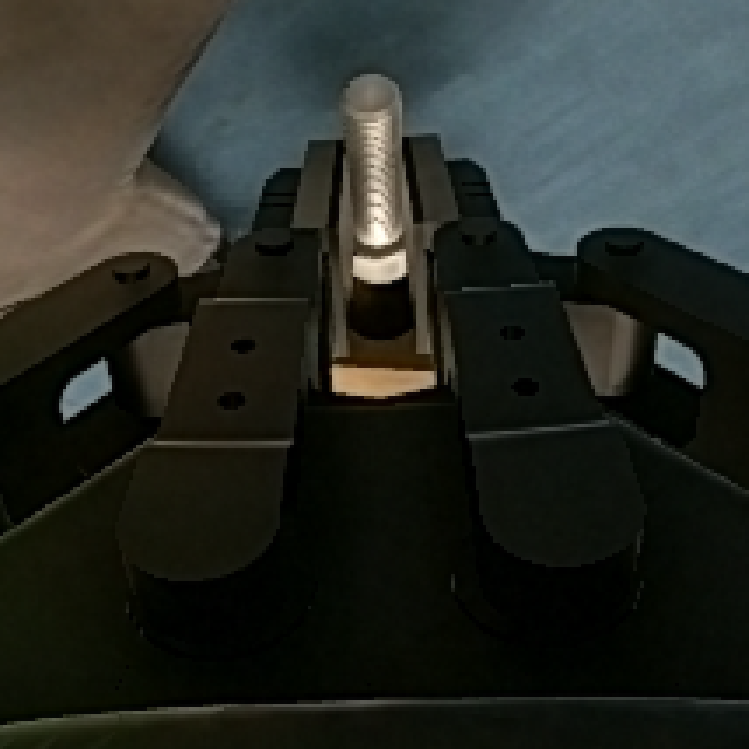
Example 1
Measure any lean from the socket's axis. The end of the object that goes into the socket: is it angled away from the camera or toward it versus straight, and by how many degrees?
Away from the camera, 6°

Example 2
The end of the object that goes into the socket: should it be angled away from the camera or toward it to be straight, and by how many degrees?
Toward the camera, 6°

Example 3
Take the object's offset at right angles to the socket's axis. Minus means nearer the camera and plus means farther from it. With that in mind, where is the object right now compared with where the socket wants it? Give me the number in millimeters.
+10.8 mm

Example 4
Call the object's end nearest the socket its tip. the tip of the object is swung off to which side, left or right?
left

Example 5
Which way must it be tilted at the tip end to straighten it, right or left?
right

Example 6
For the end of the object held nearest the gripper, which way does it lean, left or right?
right
